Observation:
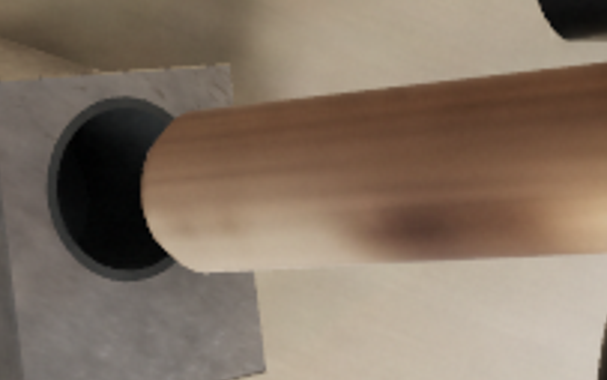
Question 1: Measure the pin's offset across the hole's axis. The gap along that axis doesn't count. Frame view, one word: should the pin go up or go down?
up
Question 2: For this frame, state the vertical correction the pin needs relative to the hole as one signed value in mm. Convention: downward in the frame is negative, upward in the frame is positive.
+1.6 mm
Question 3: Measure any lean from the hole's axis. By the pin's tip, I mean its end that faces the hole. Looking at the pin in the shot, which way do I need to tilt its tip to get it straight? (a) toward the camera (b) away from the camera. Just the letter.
b
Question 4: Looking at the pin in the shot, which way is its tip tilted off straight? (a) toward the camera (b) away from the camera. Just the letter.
a
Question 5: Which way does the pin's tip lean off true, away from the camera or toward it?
Toward
